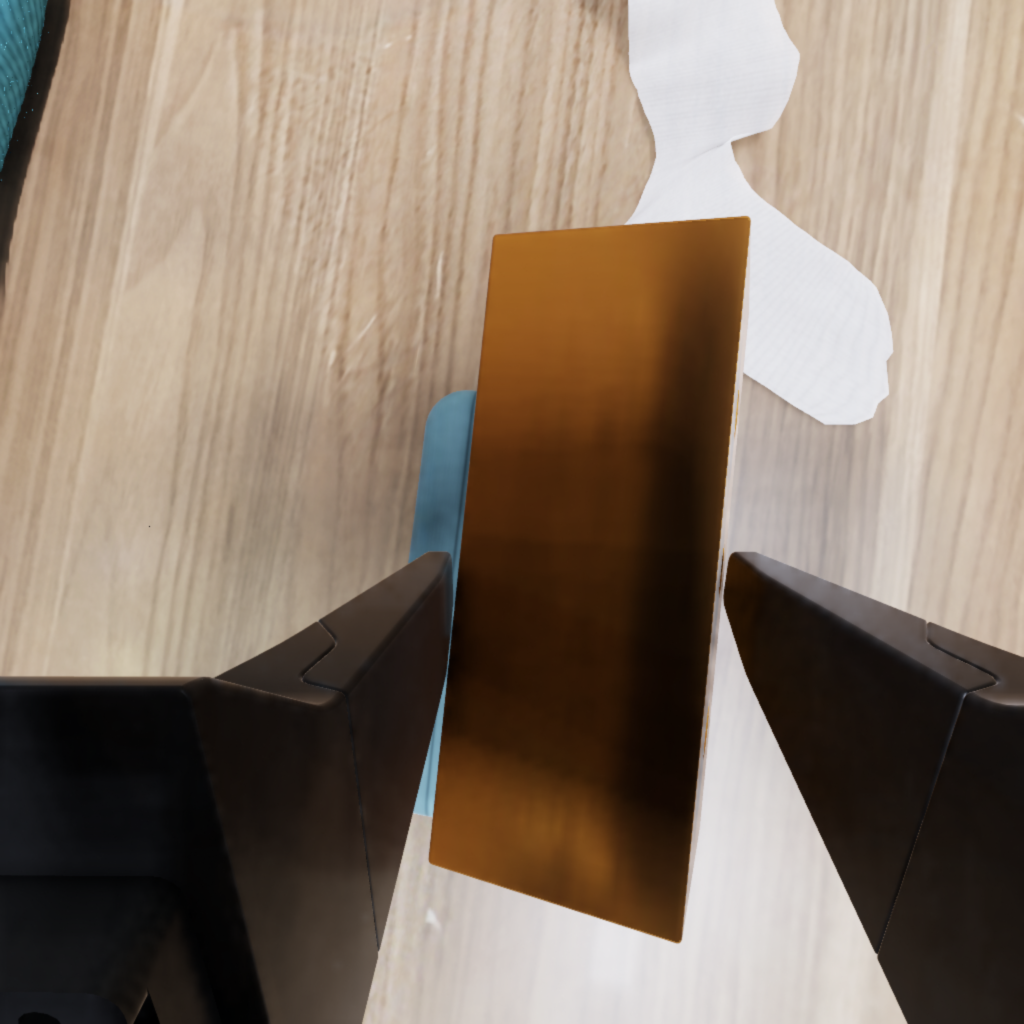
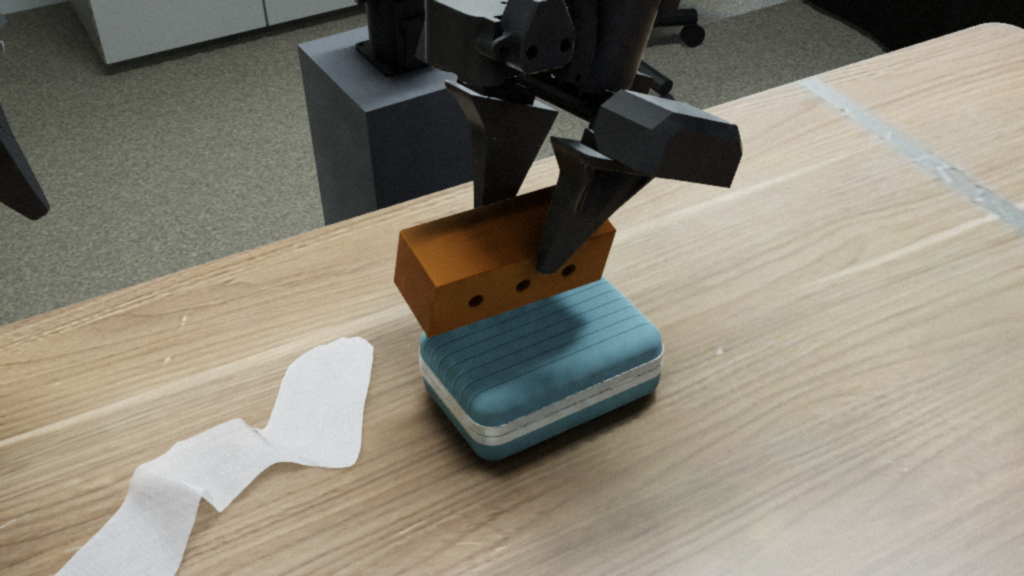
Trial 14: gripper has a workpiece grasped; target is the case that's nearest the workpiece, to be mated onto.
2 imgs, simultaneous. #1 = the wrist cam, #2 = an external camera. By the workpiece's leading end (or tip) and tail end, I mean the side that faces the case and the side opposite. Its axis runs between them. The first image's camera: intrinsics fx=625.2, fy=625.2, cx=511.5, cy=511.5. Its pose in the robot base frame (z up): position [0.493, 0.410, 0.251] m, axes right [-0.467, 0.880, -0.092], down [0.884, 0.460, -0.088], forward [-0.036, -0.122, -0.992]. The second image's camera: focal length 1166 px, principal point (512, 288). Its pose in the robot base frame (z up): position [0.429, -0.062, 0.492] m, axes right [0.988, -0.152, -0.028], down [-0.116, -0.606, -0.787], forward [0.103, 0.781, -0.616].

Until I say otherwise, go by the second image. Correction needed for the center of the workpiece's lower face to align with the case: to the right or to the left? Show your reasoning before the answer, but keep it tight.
Leading end at (499, 280), case at (540, 330)
Gap along the axis ≈ 28.6 mm
Pushed straight on, it lands at (500, 322)
Its miss has a component of 39.4 px to the left
Scale that way ≈ 1.86 px/mm
Offset = 39.4 / 1.86 = 21.2 mm
Final answer: right
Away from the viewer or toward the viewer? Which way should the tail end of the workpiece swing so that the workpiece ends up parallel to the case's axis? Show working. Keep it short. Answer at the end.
Leading end at (499, 280)
30 mm back along its center line: (507, 242)
If it were straight, that would be at (496, 234)
The difference has a component of 6.7 px toward the viewer
At about 1.15 px/mm, that's 6.7 / 1.15 = 5.8 mm
Its tail end leans asin(5.8 / 30) = 11° that way, so its leading end points away from the viewer
Final answer: away
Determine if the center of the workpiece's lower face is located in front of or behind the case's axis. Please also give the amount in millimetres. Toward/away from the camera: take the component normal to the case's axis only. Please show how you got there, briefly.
Leading end at (499, 280), case at (540, 330)
Gap along the axis ≈ 28.6 mm
Pushed straight on, it lands at (500, 322)
Its miss has a component of 8.7 px away from the viewer
Scale that way ≈ 1.2 px/mm
Offset = 8.7 / 1.2 = 7.2 mm
Final answer: behind, 7.2 mm
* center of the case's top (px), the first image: (543, 608)
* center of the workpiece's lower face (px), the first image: (624, 556)
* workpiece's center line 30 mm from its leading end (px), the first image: (592, 559)
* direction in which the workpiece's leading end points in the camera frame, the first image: [0.35, 0.05, 0.94]
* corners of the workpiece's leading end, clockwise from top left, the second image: (393, 281), (563, 228), (601, 280), (427, 338)
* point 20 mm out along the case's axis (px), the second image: (540, 301)
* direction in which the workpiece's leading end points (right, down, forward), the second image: [-0.15, 0.65, 0.75]
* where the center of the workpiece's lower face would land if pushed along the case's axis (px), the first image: (614, 558)
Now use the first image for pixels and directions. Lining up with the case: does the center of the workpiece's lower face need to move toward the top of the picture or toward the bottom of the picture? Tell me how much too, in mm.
down, 12.9 mm
